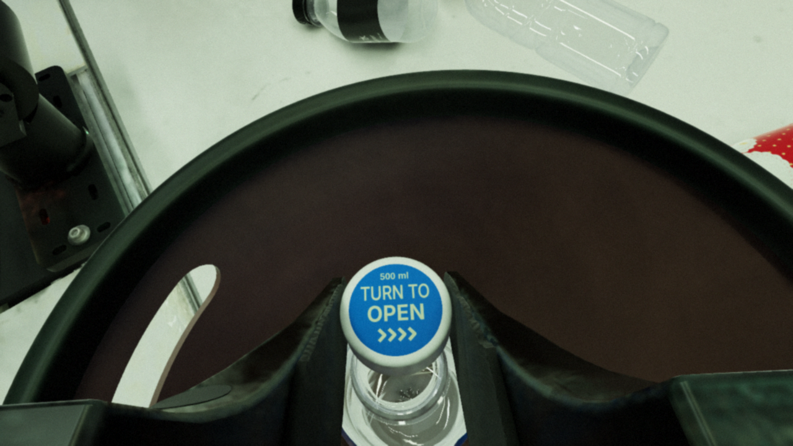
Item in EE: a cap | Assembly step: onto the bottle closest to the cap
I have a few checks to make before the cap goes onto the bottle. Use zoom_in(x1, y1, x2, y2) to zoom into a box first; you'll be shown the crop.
zoom_in(220, 156, 510, 446)
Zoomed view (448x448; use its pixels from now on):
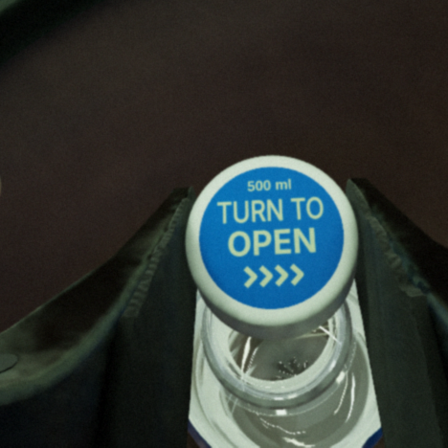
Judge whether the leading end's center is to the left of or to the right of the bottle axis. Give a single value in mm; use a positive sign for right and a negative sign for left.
0.4
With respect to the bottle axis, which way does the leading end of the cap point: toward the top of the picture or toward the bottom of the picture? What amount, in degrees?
Down, 0.5 deg
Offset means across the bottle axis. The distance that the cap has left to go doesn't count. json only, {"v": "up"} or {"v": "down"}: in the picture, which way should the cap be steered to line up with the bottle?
{"v": "down"}
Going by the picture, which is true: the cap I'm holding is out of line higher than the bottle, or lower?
higher
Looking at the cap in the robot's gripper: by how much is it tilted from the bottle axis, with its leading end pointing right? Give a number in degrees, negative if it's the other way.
-1.2
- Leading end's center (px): (274, 255)
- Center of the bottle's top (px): (272, 318)
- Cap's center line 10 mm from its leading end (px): (272, 242)
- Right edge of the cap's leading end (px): (356, 254)
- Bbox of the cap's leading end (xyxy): [192, 177, 356, 340]
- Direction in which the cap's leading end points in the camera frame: [0.04, 0.42, 0.91]
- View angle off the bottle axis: 8.6 deg
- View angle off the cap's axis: 13.2 deg
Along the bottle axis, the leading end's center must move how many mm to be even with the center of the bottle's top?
Can't tell exactly from nearly end-on: about 0 to 14 mm. A look from the side would help.
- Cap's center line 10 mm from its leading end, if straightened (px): (271, 242)
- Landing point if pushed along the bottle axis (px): (274, 256)
